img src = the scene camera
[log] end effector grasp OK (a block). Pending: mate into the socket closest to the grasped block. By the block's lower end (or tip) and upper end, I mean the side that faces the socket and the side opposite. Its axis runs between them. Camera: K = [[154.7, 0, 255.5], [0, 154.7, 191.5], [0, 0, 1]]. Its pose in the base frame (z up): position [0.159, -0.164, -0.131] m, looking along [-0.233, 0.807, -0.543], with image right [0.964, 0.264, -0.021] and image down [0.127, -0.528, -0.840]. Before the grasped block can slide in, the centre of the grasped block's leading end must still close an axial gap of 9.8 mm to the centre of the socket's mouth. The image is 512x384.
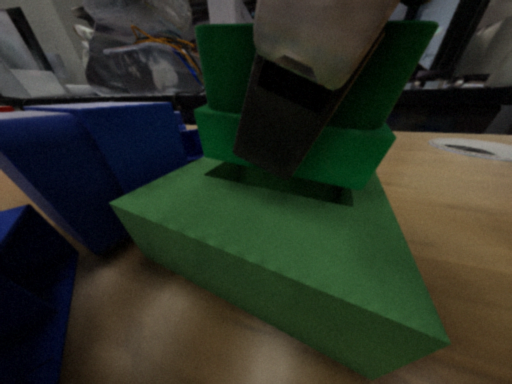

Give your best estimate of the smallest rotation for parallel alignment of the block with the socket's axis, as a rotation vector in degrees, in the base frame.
[-9, -5, 0]
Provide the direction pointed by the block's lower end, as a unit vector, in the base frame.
[-0.08, 0.16, -0.98]
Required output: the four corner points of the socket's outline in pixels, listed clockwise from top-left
x=202, y=175, x=237, y=153, x=349, y=169, x=353, y=207
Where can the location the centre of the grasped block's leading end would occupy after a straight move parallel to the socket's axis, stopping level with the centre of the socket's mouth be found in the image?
x=280, y=173
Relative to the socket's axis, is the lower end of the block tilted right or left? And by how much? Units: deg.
left, 4 degrees
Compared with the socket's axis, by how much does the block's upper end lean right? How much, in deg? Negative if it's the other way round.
+4
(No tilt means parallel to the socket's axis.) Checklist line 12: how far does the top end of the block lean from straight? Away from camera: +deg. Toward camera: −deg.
-10°
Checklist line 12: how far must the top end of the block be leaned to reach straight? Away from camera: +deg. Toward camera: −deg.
10°
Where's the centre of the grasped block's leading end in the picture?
x=282, y=153
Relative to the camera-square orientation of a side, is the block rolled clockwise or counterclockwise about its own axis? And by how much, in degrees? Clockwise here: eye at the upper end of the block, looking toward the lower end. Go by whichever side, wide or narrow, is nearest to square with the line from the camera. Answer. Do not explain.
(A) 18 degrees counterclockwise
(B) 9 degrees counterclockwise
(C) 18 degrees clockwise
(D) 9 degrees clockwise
D
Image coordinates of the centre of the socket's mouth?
x=277, y=172
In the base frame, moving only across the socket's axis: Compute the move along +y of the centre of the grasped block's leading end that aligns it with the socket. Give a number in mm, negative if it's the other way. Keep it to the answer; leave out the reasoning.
+0.7
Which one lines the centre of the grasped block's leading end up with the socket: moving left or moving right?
left
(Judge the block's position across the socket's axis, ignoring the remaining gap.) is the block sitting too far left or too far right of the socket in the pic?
too far right
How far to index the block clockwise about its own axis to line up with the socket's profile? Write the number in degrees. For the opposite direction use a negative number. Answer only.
+5
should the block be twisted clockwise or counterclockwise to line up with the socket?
clockwise
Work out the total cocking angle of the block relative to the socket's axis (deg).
10 degrees
